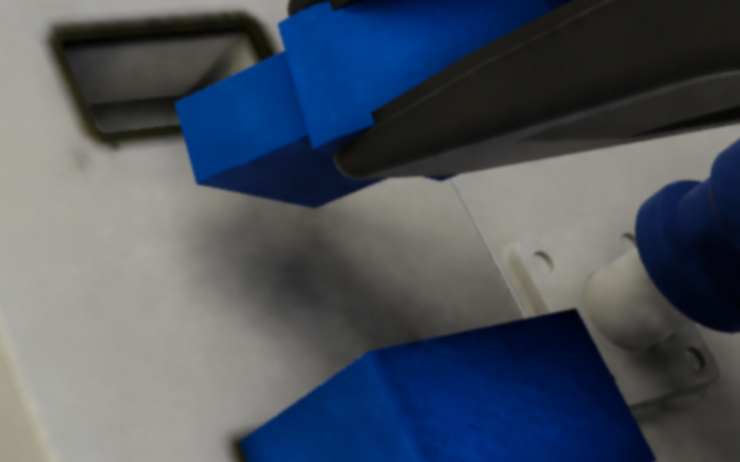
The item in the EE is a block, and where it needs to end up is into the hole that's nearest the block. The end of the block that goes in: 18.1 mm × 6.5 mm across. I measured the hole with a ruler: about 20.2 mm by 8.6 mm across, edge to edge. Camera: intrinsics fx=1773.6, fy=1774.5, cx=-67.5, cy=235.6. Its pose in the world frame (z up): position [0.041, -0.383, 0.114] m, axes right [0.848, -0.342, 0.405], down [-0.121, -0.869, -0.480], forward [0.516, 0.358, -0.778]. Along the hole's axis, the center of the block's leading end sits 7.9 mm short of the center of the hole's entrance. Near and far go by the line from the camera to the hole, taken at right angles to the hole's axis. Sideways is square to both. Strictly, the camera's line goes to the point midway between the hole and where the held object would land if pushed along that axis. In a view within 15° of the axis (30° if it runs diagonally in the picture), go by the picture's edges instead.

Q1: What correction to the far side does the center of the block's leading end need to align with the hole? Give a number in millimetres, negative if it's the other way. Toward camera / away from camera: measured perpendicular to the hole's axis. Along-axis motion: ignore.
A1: 9.9

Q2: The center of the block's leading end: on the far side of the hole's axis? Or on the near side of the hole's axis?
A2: Near side

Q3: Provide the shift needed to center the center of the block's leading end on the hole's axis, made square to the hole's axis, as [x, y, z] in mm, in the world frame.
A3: [4.7, 12.0, 0.0]

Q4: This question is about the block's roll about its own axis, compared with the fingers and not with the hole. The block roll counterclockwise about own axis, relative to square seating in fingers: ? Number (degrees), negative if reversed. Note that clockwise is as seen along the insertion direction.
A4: -0.9

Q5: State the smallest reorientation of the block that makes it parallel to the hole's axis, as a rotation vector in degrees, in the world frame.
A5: [-9, -22, 0]

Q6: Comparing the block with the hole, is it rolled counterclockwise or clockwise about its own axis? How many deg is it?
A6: 2.7 degrees clockwise

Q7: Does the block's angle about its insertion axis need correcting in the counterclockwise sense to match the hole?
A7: Yes.

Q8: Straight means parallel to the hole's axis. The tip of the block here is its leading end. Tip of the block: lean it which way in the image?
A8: Right

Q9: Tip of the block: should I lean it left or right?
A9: Right.

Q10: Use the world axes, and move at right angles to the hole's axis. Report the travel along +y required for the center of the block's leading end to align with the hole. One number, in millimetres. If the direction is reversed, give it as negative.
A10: 12.0

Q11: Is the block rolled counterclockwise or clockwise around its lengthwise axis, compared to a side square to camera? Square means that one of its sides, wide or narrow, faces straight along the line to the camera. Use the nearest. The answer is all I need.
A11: Clockwise
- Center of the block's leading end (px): [247, 158]
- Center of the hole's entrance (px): [179, 76]
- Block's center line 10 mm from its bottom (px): [365, 105]
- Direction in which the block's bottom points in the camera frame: [-0.74, 0.35, 0.58]
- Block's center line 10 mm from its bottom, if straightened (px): [325, 84]
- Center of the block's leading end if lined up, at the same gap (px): [230, 21]
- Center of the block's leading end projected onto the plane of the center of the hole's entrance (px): [192, 210]
